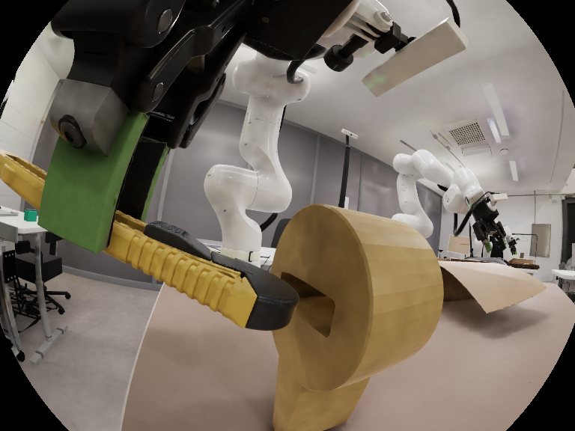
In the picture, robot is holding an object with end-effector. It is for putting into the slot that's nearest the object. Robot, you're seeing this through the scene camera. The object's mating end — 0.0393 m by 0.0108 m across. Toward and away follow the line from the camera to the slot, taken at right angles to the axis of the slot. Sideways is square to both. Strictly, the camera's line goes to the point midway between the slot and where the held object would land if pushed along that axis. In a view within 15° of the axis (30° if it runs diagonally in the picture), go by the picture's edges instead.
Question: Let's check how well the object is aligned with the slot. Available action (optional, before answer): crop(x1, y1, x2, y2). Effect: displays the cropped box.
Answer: crop(110, 91, 450, 431)
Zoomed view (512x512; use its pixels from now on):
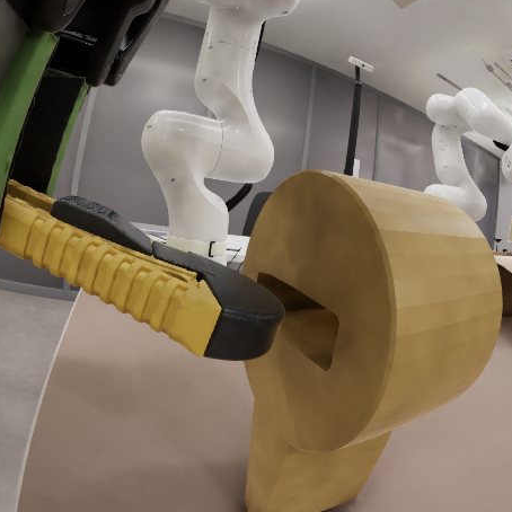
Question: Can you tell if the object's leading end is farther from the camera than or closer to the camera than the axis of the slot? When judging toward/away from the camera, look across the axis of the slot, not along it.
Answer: Closer
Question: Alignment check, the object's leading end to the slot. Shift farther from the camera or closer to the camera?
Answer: Farther
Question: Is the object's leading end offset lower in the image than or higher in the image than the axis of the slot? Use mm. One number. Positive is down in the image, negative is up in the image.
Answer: 0
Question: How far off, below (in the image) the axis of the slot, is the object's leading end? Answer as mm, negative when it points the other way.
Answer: 0
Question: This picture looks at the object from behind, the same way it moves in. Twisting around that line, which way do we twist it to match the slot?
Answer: Counterclockwise.
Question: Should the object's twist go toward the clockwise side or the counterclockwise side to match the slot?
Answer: counterclockwise
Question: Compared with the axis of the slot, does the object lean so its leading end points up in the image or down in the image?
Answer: Down
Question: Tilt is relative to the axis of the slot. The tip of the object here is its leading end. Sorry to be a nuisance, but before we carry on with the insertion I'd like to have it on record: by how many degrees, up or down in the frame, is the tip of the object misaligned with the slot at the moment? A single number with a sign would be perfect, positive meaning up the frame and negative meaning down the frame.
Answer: -13°
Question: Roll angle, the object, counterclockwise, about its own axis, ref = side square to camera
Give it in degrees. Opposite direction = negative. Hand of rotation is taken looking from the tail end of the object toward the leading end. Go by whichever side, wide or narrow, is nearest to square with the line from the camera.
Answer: -17
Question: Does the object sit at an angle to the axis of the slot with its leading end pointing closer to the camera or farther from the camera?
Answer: Farther
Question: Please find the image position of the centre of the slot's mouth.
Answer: [286, 312]
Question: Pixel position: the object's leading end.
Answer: [269, 313]
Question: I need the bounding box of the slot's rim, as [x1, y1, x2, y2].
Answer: [253, 268, 341, 376]
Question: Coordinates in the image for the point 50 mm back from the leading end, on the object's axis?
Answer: [51, 238]
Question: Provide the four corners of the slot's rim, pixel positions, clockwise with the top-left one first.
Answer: [258, 268], [341, 312], [328, 376], [253, 311]
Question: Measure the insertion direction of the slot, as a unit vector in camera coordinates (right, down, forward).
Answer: [0.91, 0.15, 0.39]
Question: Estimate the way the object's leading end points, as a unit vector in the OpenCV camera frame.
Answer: [0.85, 0.38, 0.36]
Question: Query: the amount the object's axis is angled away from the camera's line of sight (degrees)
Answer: 61°
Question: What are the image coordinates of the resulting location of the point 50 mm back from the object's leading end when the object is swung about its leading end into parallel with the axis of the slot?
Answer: [43, 295]
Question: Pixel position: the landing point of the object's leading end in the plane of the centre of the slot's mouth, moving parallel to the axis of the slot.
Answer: [294, 312]
